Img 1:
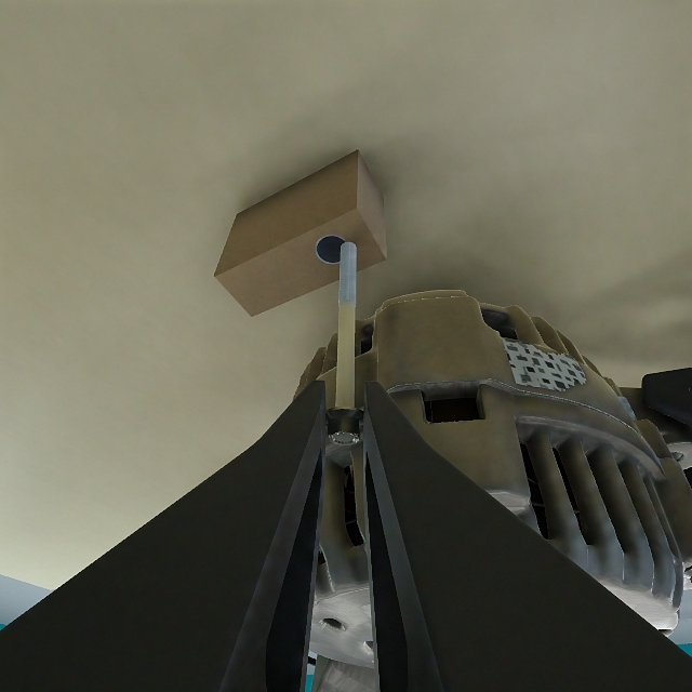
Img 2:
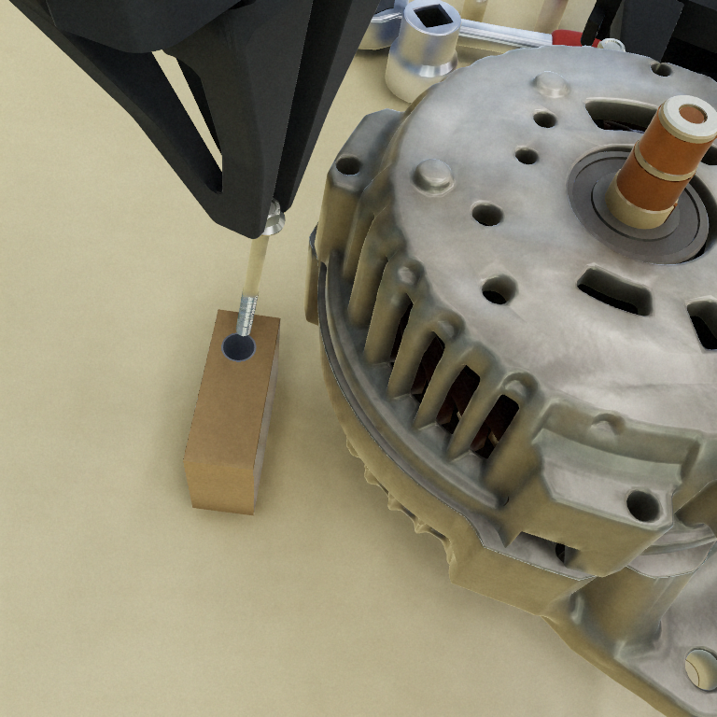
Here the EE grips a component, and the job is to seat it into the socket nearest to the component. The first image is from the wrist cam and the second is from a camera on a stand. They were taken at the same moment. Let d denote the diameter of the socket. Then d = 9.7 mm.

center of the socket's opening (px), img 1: [332, 249]
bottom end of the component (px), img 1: [348, 246]
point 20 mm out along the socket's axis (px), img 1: [328, 290]
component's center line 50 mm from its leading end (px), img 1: [345, 385]
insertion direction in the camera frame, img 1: [0.03, -0.71, 0.70]
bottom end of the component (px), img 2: [243, 330]
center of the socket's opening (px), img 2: [238, 347]
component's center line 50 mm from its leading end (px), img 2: [260, 238]
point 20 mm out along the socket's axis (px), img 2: [237, 311]
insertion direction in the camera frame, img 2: [-0.12, 0.51, 0.85]
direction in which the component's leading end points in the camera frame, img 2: [-0.22, 0.45, 0.87]
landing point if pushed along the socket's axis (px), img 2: [243, 333]
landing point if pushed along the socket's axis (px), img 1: [348, 243]
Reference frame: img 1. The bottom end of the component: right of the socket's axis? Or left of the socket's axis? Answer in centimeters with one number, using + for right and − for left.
0.48
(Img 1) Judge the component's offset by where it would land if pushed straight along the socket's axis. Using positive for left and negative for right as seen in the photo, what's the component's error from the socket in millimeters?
-4.8 mm
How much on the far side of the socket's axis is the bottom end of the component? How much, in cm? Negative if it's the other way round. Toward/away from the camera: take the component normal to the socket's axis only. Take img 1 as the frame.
-0.25
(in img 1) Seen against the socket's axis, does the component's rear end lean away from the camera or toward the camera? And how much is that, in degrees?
away, 7°
